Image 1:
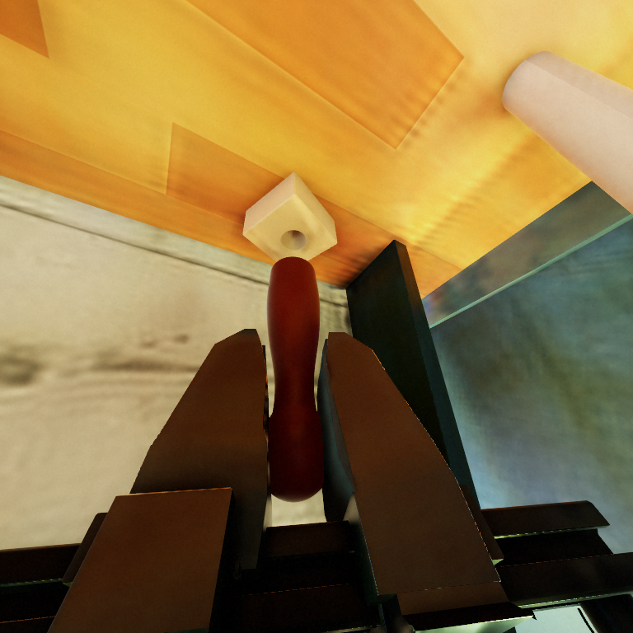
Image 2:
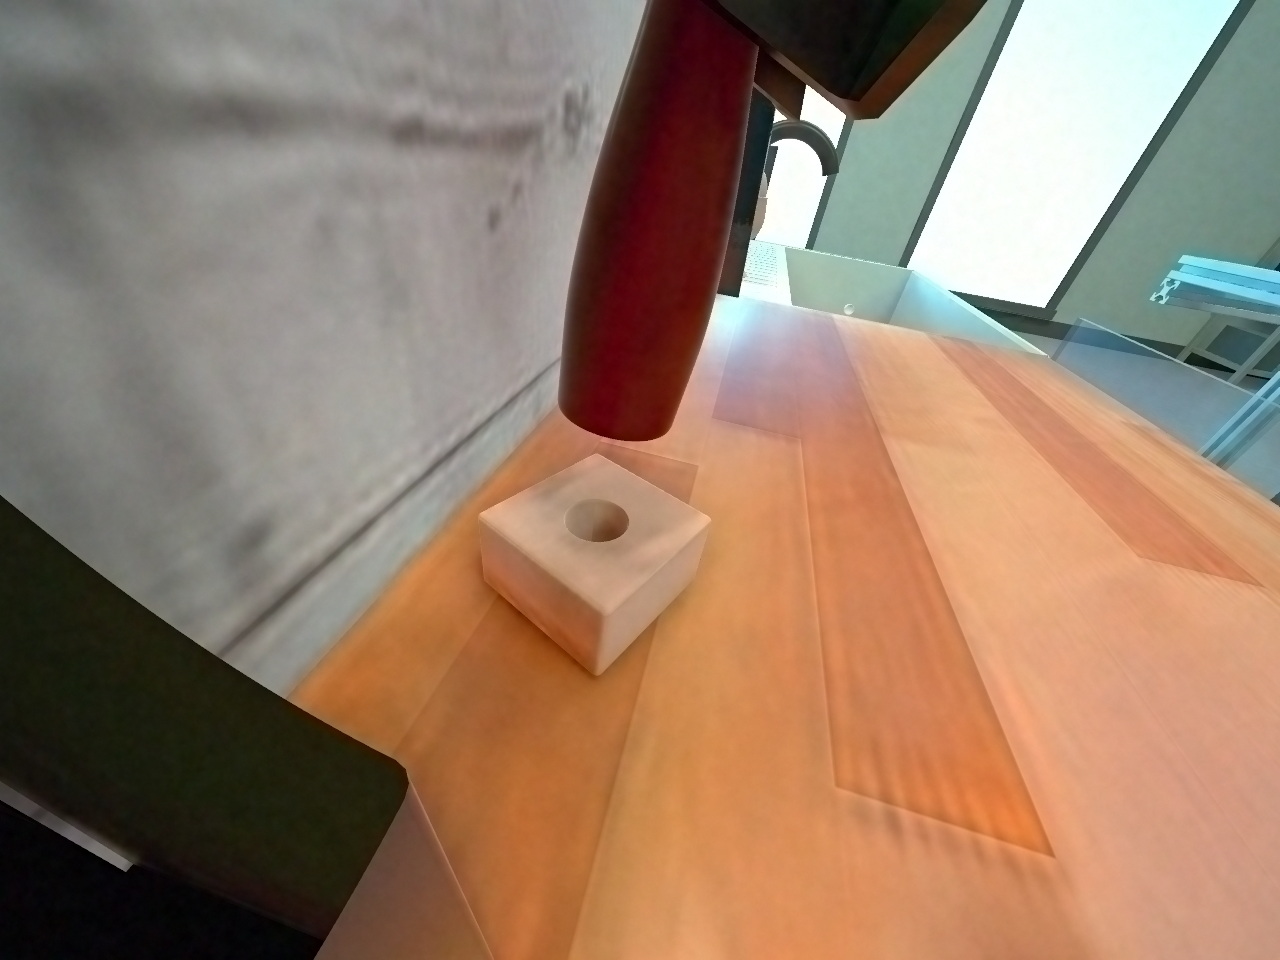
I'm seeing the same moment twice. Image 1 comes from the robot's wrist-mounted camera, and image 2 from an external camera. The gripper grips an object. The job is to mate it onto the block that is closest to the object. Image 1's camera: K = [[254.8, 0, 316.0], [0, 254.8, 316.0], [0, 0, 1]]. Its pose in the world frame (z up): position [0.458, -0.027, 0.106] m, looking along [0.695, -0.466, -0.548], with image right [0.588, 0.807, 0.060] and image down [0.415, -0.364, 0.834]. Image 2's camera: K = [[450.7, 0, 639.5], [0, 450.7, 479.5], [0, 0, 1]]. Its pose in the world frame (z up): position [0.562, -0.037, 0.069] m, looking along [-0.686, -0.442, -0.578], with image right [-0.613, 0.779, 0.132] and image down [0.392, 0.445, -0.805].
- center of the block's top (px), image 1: (291, 239)
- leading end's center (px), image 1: (293, 273)
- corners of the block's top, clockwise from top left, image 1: (241, 234), (295, 193), (338, 243), (288, 273)
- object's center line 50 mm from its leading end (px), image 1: (294, 400)
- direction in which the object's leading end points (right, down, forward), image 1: [-0.07, -0.77, 0.63]
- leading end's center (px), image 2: (615, 412)
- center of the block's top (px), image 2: (600, 515)
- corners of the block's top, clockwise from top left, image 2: (474, 513), (596, 450), (714, 517), (605, 615)
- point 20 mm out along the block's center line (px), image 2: (611, 414)
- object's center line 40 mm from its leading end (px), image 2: (695, 57)
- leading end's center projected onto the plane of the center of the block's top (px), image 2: (603, 517)
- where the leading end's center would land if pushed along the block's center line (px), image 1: (292, 238)
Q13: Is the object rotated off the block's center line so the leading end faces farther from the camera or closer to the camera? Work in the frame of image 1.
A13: farther
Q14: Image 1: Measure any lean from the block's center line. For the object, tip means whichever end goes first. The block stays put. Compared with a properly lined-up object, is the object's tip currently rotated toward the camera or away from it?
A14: The tip is rotated 6° away from the camera.
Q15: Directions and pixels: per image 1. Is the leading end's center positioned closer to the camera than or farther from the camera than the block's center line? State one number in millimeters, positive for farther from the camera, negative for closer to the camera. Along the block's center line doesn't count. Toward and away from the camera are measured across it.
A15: -0.5
